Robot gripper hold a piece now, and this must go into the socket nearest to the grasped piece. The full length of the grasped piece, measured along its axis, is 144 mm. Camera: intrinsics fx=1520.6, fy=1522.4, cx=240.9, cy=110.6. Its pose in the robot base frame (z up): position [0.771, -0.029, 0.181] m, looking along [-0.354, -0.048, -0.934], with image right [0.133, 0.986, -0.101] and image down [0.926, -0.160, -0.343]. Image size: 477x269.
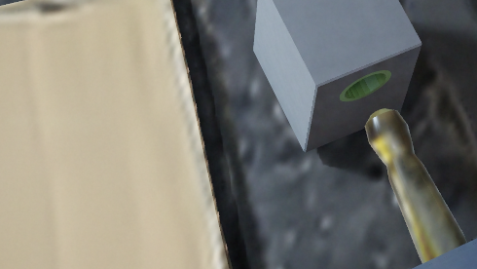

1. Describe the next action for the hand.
Swing the piece's rear end 3° to the right and 3° toward the viewer, pivoting on its leading end. Shift the piece 5.0 mm away from the viewer. Then slide it straight in.

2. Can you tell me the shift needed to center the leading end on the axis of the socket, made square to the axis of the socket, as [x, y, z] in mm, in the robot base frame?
[-0.2, 0.8, -4.9]

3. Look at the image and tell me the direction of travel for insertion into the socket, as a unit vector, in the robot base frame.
[-0.96, -0.29, 0.00]

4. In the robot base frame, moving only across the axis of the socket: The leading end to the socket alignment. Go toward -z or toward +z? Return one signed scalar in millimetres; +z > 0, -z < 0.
-4.9
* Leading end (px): [378, 112]
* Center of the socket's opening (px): [365, 86]
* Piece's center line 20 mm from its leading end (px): [409, 180]
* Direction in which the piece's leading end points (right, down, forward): [-0.37, -0.88, 0.31]
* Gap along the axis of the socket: 9.9 mm
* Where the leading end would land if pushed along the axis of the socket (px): [362, 80]
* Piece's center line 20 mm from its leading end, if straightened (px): [413, 178]
